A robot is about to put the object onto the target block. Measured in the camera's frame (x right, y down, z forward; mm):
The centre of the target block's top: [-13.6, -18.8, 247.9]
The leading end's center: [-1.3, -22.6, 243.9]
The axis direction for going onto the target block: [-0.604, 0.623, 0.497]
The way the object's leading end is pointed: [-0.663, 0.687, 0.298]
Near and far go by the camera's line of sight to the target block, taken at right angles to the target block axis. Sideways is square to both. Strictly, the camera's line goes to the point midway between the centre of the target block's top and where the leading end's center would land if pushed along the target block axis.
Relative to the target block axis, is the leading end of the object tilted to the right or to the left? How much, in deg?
1.0° left
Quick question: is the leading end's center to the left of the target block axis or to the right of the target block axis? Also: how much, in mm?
6.3 mm right
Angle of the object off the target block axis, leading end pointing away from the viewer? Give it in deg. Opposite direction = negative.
-12.4
